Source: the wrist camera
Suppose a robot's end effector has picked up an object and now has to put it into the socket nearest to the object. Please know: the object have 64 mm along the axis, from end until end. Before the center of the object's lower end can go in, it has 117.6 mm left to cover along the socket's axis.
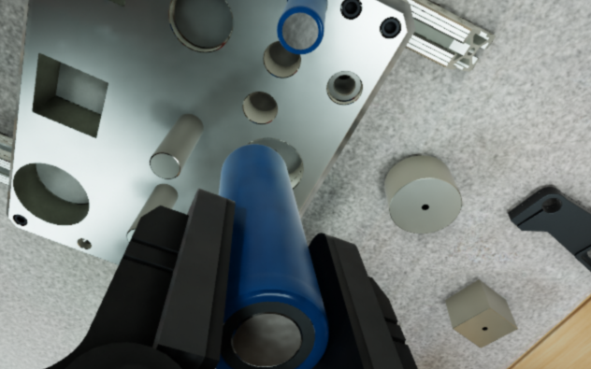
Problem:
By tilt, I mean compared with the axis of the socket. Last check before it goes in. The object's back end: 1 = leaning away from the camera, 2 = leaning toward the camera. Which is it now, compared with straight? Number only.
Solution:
2
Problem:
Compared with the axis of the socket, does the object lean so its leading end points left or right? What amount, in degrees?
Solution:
7° left
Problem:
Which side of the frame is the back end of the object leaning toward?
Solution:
Right
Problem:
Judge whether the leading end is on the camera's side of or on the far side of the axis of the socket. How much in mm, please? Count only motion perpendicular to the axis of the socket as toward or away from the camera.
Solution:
7.0 mm to the camera's side
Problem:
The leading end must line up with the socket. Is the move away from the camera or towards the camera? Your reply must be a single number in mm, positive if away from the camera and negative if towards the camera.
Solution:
7.0
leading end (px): (254, 174)
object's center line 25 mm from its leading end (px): (257, 215)
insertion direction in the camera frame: [0.09, -0.55, 0.83]
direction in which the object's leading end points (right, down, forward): [-0.10, -0.38, 0.92]
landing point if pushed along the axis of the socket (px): (289, 48)
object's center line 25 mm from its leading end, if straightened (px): (237, 233)
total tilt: 15°
